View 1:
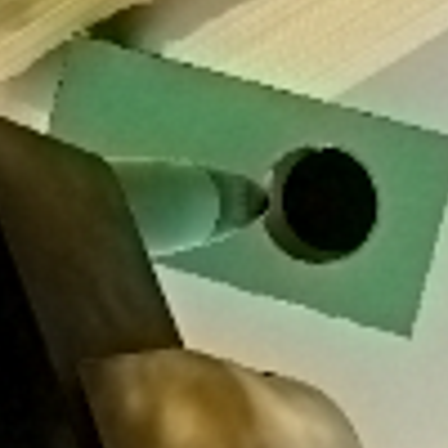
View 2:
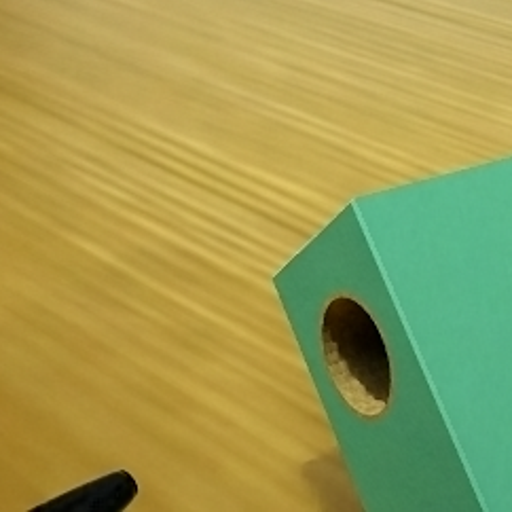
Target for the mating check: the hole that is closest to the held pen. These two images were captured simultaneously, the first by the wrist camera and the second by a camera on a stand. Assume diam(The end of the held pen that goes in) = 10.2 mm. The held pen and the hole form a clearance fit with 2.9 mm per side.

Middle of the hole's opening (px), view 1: (318, 204)
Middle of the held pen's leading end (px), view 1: (257, 199)
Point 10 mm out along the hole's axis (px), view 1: (312, 206)
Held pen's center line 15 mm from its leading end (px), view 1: (207, 203)
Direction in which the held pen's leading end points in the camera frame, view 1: [0.41, 0.07, 0.91]
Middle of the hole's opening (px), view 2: (355, 356)
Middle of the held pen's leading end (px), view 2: (131, 480)
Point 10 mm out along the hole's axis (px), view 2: (289, 379)
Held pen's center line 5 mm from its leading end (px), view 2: (95, 505)
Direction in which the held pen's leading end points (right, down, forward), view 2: [0.58, -0.35, 0.73]
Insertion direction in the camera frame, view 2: [0.75, -0.17, 0.64]
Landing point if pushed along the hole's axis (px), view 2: (369, 389)
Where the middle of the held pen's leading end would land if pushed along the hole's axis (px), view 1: (284, 194)
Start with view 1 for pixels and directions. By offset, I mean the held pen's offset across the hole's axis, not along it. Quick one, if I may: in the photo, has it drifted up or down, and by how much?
Up, 1.3 mm
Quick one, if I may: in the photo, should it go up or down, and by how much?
Down, 1.3 mm
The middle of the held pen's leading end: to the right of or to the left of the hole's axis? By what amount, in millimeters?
Left, 4.6 mm
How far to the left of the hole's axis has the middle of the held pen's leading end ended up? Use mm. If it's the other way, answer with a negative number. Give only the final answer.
4.6
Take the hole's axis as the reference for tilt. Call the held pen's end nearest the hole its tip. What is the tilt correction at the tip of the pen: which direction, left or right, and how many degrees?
Left, 15.4°
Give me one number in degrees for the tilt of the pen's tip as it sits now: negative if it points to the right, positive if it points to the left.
-15.4°
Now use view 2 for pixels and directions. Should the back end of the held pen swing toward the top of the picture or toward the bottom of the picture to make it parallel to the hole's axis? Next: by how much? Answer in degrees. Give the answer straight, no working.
Up, 14.0°
